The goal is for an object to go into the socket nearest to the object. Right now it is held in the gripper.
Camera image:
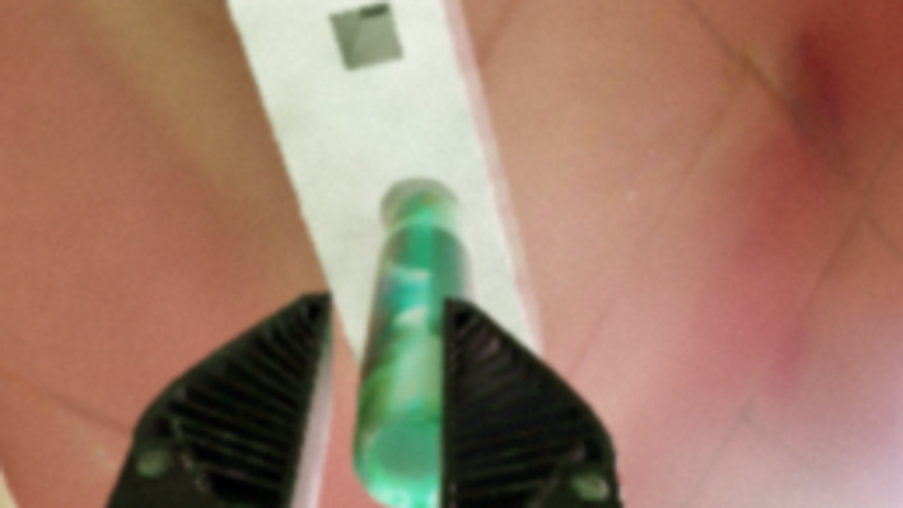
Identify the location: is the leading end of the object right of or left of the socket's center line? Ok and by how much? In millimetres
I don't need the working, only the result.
right, 2.3 mm
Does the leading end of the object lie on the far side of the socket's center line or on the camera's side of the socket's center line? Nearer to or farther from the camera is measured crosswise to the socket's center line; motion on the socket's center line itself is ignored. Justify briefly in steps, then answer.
Leading end at (427, 227), socket at (419, 213)
Gap along the axis ≈ 28.4 mm
Pushed straight in, it lands at (432, 171)
Its miss has a component of 42.3 px towards the camera
Scale that way ≈ 3.29 px/mm
Offset = 42.3 / 3.29 = 12.9 mm
Answer: camera's side
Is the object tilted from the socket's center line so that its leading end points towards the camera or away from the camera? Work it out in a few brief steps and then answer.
If it were straight, the object would be seen about 31° from end-on
It's seen about 23° from end-on
Its tail end leans 31 - 23 = 8° towards the camera, so its leading end points away from the camera
Answer: away
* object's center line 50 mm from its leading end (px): (422, 329)
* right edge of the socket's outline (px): (460, 217)
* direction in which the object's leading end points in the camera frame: [0.06, -0.33, 0.94]
